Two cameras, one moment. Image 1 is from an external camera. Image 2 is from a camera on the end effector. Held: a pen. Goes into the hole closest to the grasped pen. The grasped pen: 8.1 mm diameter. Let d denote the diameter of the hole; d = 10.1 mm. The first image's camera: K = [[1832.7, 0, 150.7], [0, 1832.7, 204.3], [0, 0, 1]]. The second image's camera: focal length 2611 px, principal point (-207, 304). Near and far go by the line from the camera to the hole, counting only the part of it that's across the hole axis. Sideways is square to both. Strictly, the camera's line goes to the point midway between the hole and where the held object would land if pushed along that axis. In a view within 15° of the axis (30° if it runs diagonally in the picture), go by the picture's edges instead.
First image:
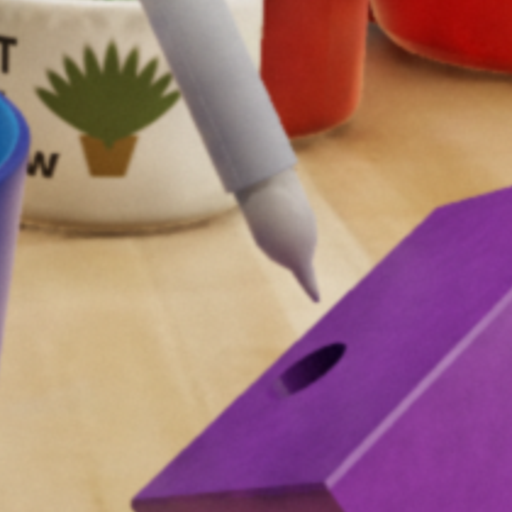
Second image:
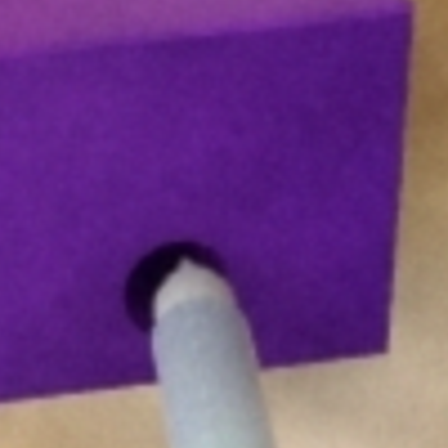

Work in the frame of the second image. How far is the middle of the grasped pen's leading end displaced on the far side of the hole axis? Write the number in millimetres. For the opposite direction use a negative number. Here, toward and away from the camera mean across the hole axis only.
-6.7
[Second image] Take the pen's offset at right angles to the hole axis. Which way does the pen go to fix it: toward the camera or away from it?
Away from the camera, 6.7 mm.
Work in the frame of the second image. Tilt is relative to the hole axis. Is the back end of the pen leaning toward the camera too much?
Yes
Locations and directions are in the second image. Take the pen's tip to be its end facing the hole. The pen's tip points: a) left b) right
b
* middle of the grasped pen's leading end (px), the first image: (317, 301)
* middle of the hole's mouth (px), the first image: (306, 371)
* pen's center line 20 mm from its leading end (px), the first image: (237, 124)
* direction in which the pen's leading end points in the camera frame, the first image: [0.41, 0.91, 0.06]
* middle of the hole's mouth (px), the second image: (176, 289)
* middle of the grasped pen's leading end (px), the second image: (184, 260)
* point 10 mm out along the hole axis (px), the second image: (210, 343)
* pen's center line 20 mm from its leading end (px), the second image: (208, 375)
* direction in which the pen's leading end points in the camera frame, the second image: [0.03, -0.48, 0.88]
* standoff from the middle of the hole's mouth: 6.9 mm
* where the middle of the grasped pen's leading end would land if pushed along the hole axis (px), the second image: (162, 225)
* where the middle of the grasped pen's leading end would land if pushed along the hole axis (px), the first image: (353, 355)
